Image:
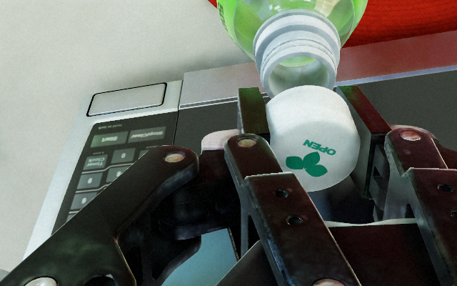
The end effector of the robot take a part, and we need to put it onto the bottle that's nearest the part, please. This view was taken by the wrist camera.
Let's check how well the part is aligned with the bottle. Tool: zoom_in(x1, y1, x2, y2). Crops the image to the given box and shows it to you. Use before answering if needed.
zoom_in(230, 0, 420, 190)
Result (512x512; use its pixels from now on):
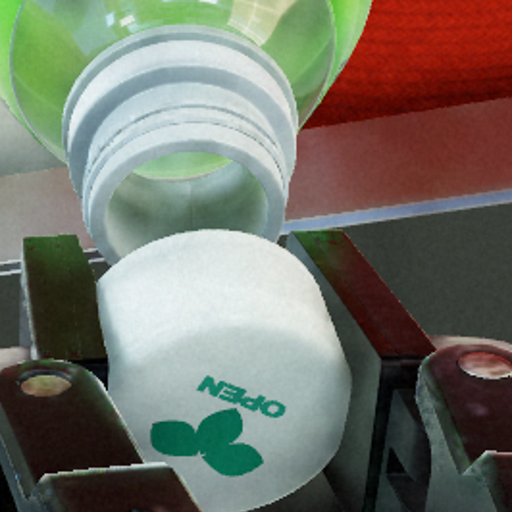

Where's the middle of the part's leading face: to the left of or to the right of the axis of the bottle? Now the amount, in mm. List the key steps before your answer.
Leading end at (196, 330), bottle at (186, 219)
Gap along the axis ≈ 21.0 mm
Pushed straight on, it lands at (187, 218)
Its miss has a component of 0.6 px right
Scale that way ≈ 7.8 px/mm
Offset = 0.6 / 7.8 = 0.1 mm
=> right, 0.1 mm

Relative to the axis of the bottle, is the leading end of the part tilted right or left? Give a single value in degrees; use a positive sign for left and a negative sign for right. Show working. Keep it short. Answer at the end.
Leading end at (196, 330)
10 mm back along its center line: (211, 384)
If it were straight, that would be at (202, 391)
The difference has a component of 9.4 px right
At about 8.91 px/mm, that's 9.4 / 8.91 = 1.1 mm
Its back end leans asin(1.1 / 10) = 6° that way, so its leading end points left
=> 6

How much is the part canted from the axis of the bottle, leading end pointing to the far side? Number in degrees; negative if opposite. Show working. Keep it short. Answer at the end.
If it were straight, the part would be seen about 44° from end-on
It's seen about 39° from end-on
Its back end leans 44 - 39 = 5° to the near side, so its leading end points to the far side
=> 5
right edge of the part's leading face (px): (322, 311)
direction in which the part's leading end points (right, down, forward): [-0.05, -0.63, 0.77]
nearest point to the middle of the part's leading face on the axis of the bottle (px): (196, 331)
